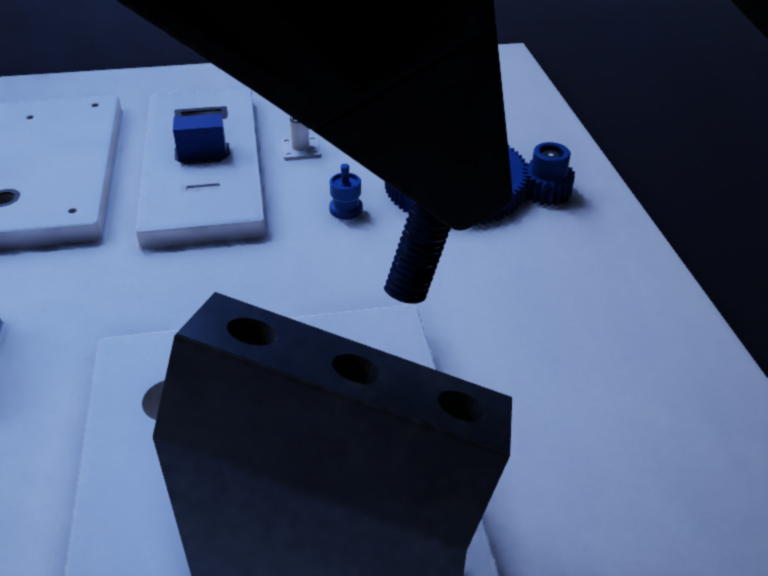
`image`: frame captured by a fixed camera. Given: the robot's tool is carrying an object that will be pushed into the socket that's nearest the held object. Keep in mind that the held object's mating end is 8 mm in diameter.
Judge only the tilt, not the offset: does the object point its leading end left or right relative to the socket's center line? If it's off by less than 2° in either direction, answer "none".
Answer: none
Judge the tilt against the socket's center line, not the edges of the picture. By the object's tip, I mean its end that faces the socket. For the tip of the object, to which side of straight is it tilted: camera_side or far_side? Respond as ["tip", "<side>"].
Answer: ["tip", "far_side"]
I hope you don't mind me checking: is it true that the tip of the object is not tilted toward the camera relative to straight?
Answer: Yes
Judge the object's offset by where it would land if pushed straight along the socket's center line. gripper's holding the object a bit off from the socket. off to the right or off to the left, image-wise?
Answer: to the right
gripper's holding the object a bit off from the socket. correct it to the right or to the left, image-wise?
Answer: to the left
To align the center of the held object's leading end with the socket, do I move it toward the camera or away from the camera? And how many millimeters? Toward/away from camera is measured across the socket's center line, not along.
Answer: away, 1.2 mm
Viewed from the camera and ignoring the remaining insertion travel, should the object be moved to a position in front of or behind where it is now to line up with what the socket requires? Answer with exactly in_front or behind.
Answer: behind
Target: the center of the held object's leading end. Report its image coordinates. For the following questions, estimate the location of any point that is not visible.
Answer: [404, 292]
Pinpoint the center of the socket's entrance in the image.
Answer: [356, 368]
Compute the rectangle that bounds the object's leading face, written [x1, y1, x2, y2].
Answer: [384, 281, 425, 304]
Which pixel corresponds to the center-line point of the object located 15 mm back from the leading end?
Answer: [429, 221]
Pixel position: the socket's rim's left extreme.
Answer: [332, 360]
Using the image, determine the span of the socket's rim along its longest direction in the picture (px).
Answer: 51 px
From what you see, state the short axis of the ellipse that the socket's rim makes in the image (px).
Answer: 26 px
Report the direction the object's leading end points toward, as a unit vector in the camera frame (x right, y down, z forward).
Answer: [-0.28, 0.85, 0.45]
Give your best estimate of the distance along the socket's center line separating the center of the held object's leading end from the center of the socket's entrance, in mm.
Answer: 19.4 mm
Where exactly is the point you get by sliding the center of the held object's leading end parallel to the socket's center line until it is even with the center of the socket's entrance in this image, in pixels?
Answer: [375, 378]
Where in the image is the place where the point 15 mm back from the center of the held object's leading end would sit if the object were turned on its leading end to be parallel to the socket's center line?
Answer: [430, 220]
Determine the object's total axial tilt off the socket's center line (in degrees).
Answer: 3°
